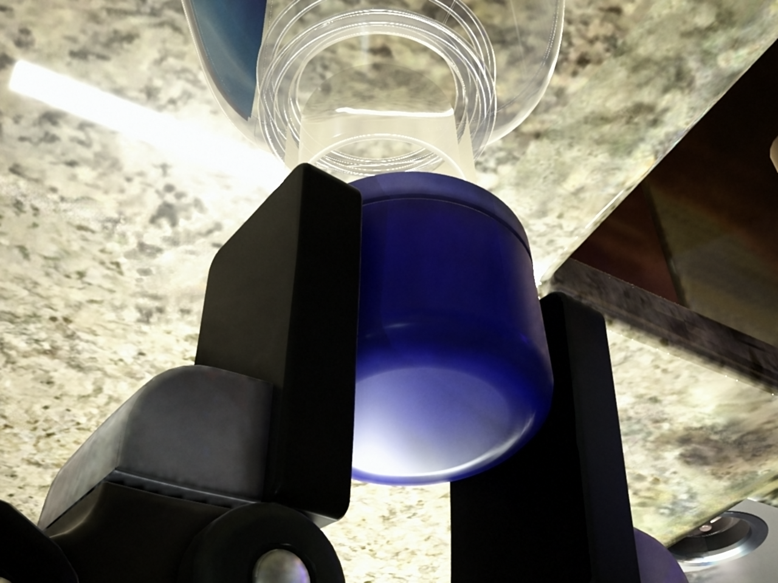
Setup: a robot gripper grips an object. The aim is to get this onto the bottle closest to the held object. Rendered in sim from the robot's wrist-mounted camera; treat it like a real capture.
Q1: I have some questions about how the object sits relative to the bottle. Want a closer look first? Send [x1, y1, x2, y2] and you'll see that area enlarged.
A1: [160, 0, 640, 480]
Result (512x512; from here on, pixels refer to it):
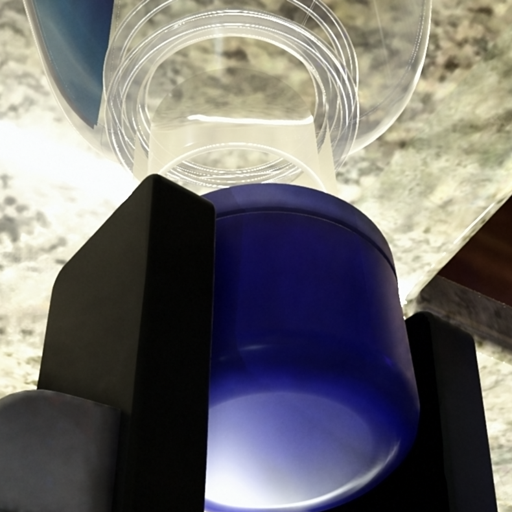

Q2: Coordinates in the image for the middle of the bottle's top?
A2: x=234, y=220

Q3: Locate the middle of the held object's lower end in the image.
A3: x=260, y=284

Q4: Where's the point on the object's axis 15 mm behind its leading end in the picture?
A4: x=268, y=386

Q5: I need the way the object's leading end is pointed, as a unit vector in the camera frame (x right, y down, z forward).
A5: [-0.04, -0.74, 0.68]

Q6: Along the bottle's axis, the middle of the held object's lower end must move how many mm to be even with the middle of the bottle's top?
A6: 8.9 mm

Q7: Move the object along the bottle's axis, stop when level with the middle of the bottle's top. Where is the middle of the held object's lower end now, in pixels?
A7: x=257, y=231

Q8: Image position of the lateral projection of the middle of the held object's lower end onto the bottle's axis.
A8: x=236, y=273

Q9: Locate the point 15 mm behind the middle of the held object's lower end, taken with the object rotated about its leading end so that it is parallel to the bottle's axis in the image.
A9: x=265, y=386

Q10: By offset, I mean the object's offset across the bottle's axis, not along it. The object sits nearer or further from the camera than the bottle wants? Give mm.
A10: Further, 1.9 mm.

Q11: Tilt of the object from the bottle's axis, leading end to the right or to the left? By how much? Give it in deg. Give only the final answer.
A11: left, 1 degree

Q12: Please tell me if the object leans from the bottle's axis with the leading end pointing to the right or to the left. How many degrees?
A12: left, 1 degree

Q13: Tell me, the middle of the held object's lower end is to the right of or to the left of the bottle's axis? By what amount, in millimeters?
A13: right, 2.7 mm

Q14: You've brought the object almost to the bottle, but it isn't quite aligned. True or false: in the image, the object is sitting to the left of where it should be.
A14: False
